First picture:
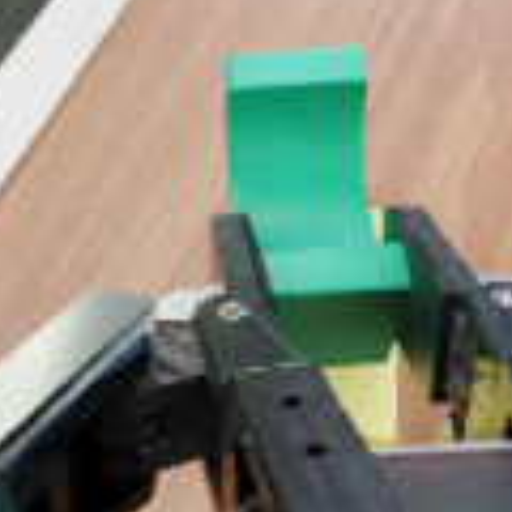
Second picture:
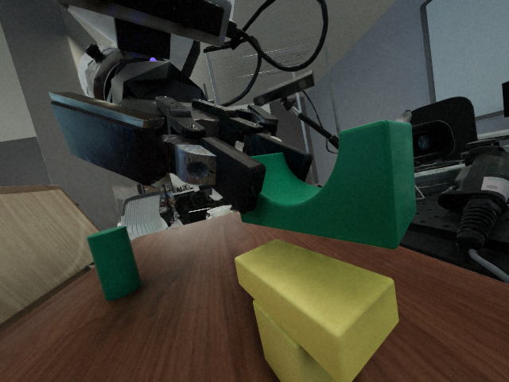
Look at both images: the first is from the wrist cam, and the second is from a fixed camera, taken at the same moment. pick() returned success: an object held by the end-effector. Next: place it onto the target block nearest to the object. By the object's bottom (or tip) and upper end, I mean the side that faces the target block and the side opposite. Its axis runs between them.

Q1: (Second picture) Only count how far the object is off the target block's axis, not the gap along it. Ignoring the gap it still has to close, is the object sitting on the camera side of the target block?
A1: No
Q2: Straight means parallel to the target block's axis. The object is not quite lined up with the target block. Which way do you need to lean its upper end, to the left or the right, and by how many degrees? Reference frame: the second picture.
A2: To the left, 2°
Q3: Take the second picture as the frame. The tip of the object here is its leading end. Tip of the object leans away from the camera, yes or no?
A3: Yes
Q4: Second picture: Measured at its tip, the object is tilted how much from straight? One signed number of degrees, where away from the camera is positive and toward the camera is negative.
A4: +2°
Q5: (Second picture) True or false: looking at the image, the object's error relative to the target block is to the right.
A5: True
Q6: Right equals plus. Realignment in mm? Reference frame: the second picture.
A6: -11.3 mm
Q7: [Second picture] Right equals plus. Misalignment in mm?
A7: 11.3 mm
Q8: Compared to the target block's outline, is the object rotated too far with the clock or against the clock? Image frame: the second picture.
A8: against
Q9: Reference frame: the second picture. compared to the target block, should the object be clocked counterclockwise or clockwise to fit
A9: clockwise
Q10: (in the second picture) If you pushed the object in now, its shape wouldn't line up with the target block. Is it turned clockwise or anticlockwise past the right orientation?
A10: It's turned anticlockwise past it.
